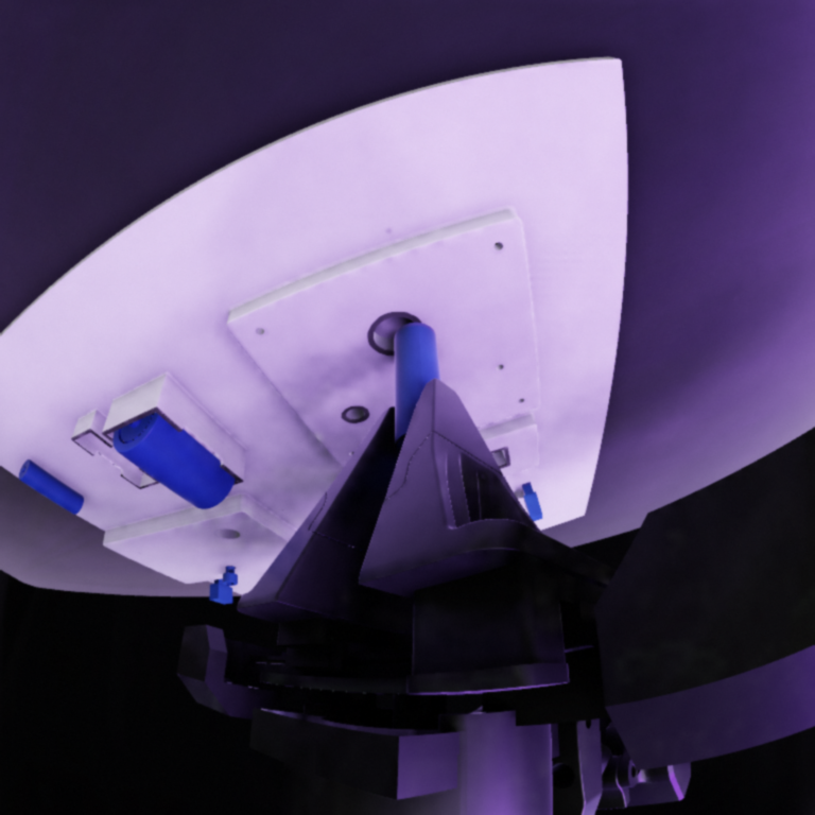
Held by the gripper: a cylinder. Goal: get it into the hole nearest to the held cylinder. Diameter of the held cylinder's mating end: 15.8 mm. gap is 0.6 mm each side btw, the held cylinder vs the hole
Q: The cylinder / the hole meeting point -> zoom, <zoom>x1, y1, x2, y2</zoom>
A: <zoom>360, 270, 500, 410</zoom>
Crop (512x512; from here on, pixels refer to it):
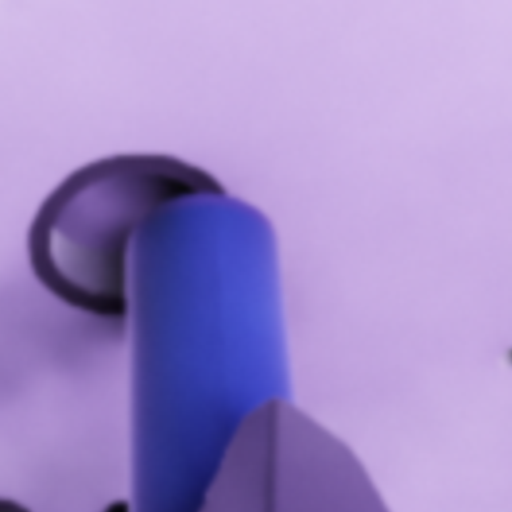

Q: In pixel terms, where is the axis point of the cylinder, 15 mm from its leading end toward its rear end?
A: [209, 351]

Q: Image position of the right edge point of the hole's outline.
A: [212, 218]

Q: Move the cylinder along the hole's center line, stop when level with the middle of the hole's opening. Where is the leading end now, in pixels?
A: [197, 229]

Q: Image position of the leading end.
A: [202, 249]

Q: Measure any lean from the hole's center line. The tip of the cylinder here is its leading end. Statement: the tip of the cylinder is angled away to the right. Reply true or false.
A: true

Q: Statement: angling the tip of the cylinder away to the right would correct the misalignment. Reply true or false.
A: false

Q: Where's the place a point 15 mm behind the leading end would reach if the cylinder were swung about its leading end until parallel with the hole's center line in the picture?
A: [229, 349]

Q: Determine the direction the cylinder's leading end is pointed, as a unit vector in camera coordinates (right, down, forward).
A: [-0.03, -0.78, 0.63]

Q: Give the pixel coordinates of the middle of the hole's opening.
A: [131, 237]

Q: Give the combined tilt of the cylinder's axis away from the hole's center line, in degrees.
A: 8
